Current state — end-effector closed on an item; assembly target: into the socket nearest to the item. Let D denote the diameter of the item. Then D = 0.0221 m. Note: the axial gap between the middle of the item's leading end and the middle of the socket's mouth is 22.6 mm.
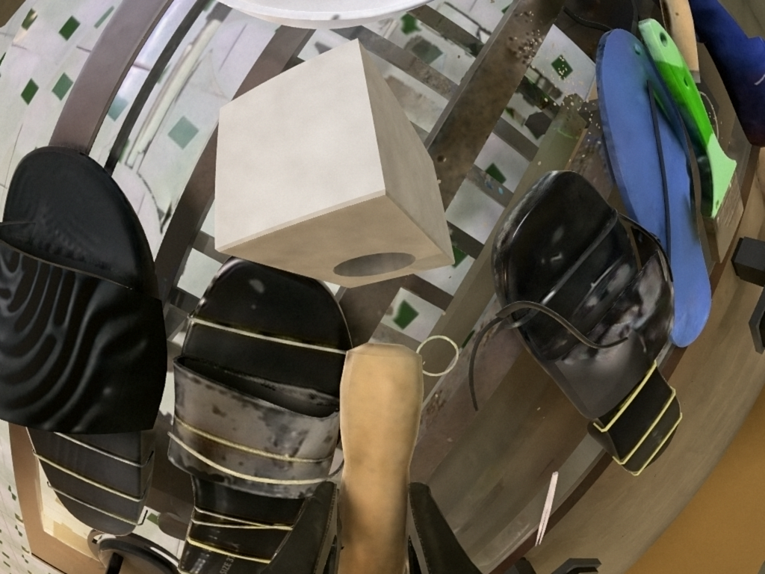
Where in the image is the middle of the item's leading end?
[385, 344]

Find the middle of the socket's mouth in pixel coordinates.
[374, 265]

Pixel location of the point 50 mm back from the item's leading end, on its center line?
[373, 512]

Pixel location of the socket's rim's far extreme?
[375, 275]

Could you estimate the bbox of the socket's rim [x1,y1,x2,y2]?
[333, 252, 415, 276]

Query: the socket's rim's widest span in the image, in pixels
84 px

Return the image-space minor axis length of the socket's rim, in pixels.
21 px

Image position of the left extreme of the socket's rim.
[333, 272]

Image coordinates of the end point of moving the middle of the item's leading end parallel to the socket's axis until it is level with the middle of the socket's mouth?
[372, 262]

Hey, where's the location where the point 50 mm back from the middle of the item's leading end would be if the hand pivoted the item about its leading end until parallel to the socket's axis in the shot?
[412, 517]

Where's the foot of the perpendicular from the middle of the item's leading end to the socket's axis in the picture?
[386, 344]

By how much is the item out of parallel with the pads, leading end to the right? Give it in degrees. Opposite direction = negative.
3

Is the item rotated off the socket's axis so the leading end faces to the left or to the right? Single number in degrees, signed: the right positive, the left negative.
12

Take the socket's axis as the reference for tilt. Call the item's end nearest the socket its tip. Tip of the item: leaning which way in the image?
Right

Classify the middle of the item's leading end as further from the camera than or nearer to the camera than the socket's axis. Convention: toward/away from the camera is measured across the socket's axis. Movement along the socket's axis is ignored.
nearer

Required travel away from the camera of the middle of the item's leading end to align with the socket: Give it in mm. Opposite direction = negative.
4

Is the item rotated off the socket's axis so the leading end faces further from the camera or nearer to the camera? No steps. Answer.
nearer
